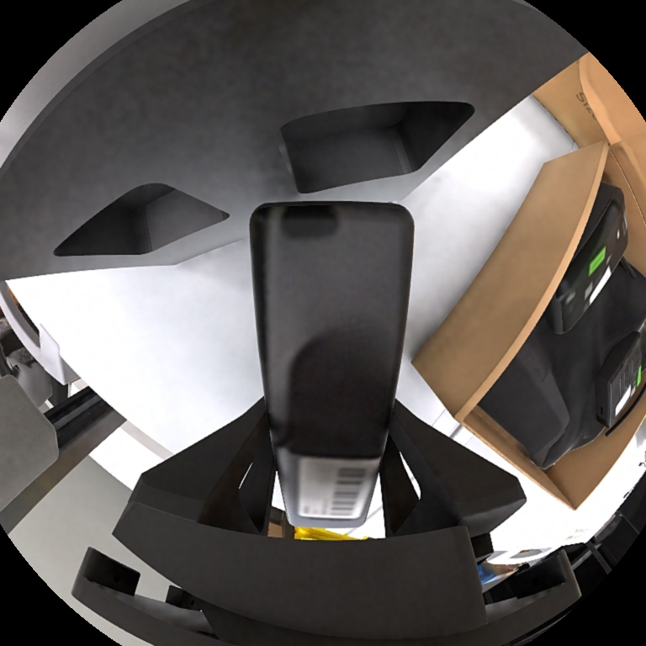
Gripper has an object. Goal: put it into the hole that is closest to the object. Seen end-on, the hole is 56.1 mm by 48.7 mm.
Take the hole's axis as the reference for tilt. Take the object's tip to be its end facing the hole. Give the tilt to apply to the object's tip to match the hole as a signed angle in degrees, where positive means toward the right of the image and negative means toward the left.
-15°
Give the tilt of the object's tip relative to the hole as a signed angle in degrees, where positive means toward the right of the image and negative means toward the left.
+15°
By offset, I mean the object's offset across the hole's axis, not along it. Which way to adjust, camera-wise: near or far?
Near.
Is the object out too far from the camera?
Yes
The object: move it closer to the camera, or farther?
Closer
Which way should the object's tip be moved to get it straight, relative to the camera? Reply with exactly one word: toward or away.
away
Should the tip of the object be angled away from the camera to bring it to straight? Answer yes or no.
yes
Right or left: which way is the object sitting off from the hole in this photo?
left
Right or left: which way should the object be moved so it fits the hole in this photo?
right
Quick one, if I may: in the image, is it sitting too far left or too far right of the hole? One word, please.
left
